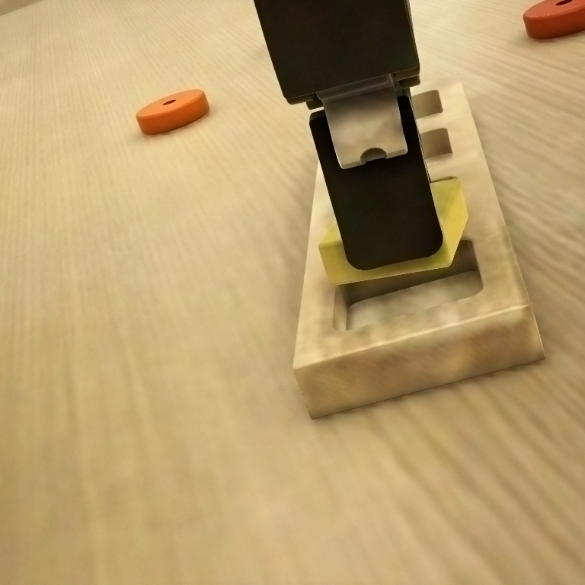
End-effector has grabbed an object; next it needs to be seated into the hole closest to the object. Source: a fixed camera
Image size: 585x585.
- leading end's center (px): [401, 251]
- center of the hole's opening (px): [405, 282]
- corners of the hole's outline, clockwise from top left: [335, 273], [472, 235], [484, 292], [332, 334]
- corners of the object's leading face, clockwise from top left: [357, 237], [469, 217], [451, 267], [328, 287]
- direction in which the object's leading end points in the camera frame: [0.27, 0.90, 0.34]
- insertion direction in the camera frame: [0.31, 0.87, 0.37]
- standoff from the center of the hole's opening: 7.6 mm
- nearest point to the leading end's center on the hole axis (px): [396, 254]
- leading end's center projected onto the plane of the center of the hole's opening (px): [410, 279]

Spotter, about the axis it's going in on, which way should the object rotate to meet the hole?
Counterclockwise

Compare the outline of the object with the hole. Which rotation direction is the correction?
Counterclockwise

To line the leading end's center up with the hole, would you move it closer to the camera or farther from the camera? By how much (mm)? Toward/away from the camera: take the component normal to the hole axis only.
closer, 0.9 mm

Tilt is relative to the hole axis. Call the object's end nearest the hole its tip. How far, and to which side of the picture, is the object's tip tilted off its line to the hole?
2° to the left

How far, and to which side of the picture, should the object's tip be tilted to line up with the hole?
2° to the right

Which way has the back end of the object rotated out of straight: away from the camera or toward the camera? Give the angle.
Away from the camera, 2°

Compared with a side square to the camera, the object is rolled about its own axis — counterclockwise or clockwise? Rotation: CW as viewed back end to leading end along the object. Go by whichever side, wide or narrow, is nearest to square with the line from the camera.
clockwise
